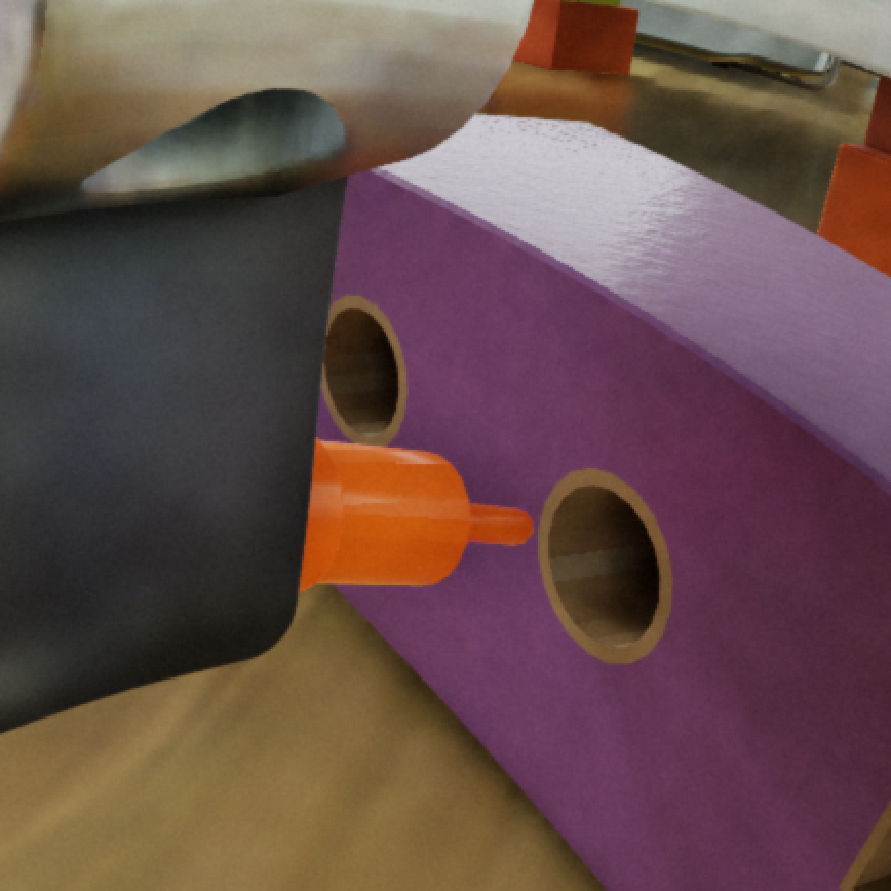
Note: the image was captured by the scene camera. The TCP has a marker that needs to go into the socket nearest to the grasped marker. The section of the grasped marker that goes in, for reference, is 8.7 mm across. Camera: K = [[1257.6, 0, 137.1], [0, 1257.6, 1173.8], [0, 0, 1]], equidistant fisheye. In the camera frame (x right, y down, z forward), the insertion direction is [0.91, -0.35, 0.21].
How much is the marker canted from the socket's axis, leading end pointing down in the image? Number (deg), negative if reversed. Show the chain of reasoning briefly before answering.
Leading end at (527, 527)
10 mm back along its center line: (417, 519)
If it were straight, that would be at (403, 547)
The difference has a component of 23.9 px up in the image
At about 15.67 px/mm, that's 23.9 / 15.67 = 1.5 mm
Its back end leans asin(1.5 / 10) = 9° that way, so its leading end points down in the image
=> +9
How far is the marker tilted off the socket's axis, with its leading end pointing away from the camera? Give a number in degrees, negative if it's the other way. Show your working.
Leading end at (527, 527)
10 mm back along its center line: (417, 519)
If it were straight, that would be at (403, 547)
The difference has a component of 16.2 px towards the camera
At about 8.55 px/mm, that's 16.2 / 8.55 = 1.9 mm
Its back end leans asin(1.9 / 10) = 11° that way, so its leading end points away from the camera
=> +11
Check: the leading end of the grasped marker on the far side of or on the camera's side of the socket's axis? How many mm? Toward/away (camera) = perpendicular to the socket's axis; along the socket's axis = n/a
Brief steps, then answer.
Leading end at (527, 527), socket at (601, 566)
Gap along the axis ≈ 3.4 mm
Pushed straight in, it lands at (565, 522)
Its miss has a component of 26.3 px away from the camera
Scale that way ≈ 9.34 px/mm
Offset = 26.3 / 9.34 = 2.8 mm
=> 2.8 mm to the far side
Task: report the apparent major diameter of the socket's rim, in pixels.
164
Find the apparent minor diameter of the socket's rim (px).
105
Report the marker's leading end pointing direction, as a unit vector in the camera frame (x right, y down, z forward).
[0.86, -0.27, 0.43]
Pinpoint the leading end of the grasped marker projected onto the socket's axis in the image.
(563, 572)
